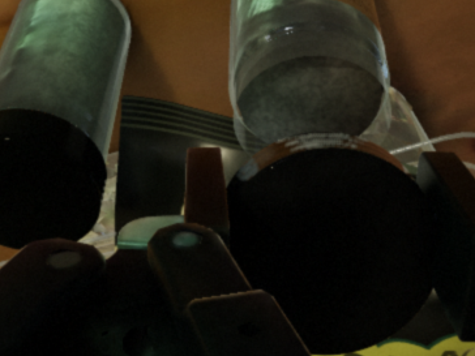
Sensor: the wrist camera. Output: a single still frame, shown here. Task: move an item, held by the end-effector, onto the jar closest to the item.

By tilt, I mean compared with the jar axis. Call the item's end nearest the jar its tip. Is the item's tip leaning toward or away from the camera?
It's leaning away from the camera.
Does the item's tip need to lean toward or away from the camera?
It needs to lean toward the camera.
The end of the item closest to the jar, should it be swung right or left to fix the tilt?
It should be swung right.
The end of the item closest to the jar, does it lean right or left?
It leans left.
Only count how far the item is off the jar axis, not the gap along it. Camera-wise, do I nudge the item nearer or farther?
farther
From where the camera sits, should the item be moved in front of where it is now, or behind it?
behind
